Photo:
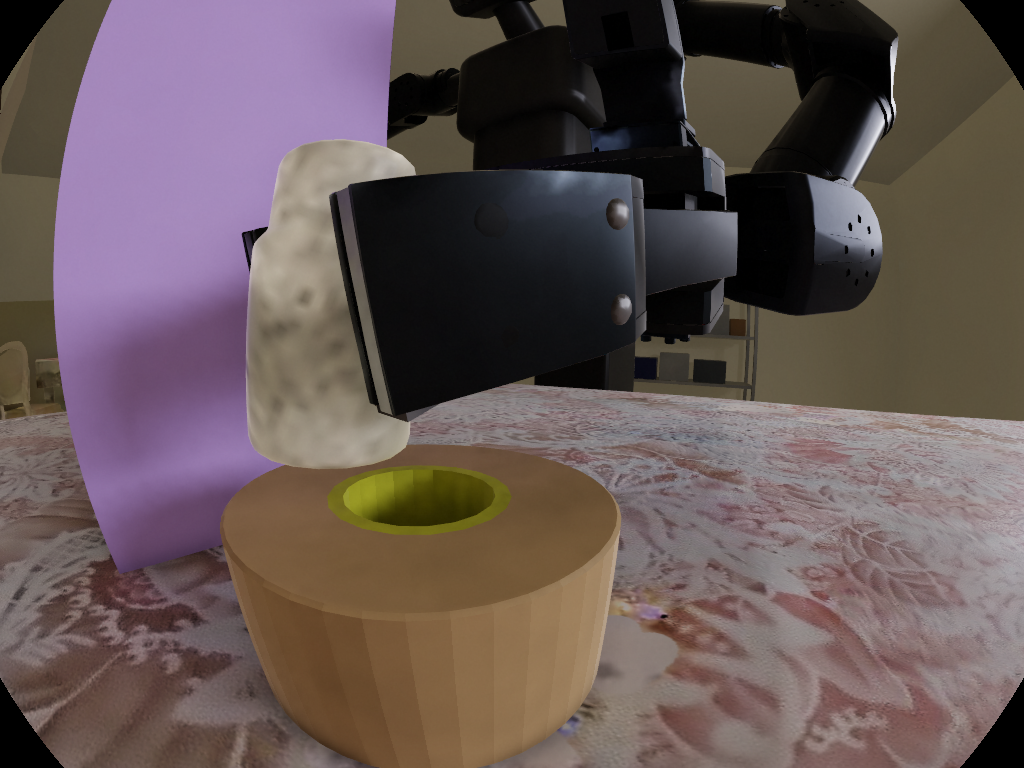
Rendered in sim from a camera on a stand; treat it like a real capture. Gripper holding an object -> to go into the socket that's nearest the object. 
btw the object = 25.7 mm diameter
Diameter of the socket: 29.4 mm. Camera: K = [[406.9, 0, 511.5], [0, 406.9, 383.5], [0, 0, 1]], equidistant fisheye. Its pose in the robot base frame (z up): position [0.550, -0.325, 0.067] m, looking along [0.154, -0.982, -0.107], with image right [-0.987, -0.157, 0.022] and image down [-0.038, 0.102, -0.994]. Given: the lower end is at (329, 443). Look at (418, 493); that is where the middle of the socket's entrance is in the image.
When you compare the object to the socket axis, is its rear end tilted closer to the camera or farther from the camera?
Closer

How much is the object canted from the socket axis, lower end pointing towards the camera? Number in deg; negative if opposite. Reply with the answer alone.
-3

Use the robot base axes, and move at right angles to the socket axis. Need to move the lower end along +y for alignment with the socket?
No

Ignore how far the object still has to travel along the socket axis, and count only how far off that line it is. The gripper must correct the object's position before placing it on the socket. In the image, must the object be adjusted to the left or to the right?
To the right

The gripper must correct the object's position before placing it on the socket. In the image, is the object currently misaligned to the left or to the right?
To the left

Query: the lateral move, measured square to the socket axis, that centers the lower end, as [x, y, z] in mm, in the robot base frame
[-8.4, -16.6, 0.0]

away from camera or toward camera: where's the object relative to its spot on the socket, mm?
toward camera, 11 mm

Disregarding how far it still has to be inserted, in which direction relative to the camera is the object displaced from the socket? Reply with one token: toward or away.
toward

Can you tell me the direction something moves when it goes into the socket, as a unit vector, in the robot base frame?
[0.00, 0.00, -1.00]

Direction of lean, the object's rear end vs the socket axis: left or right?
Right
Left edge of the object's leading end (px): (253, 441)
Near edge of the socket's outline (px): (430, 526)
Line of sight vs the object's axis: 73°
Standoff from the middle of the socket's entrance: 13 mm
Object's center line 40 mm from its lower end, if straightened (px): (334, 190)
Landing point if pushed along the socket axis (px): (336, 519)
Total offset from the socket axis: 19 mm
